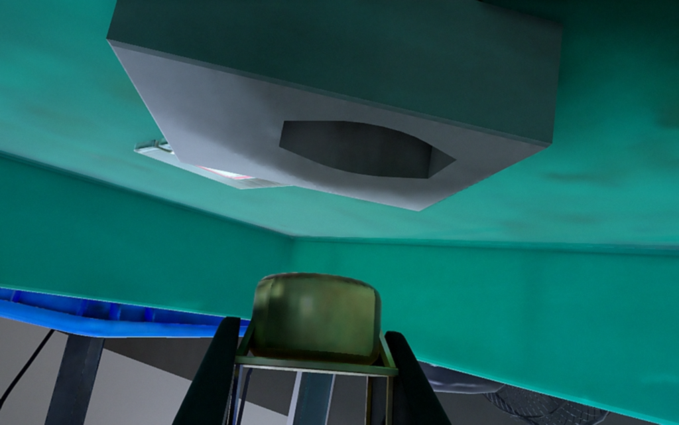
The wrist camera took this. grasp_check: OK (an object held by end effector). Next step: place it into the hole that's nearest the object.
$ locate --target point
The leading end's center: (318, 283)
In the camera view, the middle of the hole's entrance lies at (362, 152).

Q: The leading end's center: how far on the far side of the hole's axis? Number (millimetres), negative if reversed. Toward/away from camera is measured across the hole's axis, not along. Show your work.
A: Leading end at (318, 283), hole at (362, 152)
Gap along the axis ≈ 23.7 mm
Pushed straight in, it lands at (337, 174)
Its miss has a component of 25.8 px away from the camera
Scale that way ≈ 1.44 px/mm
Offset = 25.8 / 1.44 = 17.9 mm
So: +17.9
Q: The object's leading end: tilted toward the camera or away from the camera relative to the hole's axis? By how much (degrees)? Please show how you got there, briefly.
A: Leading end at (318, 283)
20 mm back along its center line: (309, 384)
If it were straight, that would be at (301, 382)
The difference has a component of 2.5 px toward the camera
At about 0.84 px/mm, that's 2.5 / 0.84 = 3.0 mm
Its back end leans asin(3.0 / 20) = 9° that way, so its leading end points away from the camera
So: 9° away
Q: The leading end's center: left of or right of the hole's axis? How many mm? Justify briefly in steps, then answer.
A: Leading end at (318, 283), hole at (362, 152)
Gap along the axis ≈ 23.7 mm
Pushed straight in, it lands at (337, 174)
Its miss has a component of 20.9 px left
Scale that way ≈ 4.99 px/mm
Offset = 20.9 / 4.99 = 4.2 mm
So: 4.2 mm left
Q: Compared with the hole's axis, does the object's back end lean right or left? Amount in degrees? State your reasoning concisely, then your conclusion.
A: Leading end at (318, 283)
20 mm back along its center line: (309, 384)
If it were straight, that would be at (301, 382)
The difference has a component of 9.4 px right
At about 5.04 px/mm, that's 9.4 / 5.04 = 1.9 mm
Its back end leans asin(1.9 / 20) = 5° that way, so its leading end points left
So: 5° right
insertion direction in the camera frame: [0.17, -0.97, 0.19]
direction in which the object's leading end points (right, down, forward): [0.07, -0.94, 0.33]
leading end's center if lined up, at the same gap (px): (341, 282)
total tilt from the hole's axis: 10°
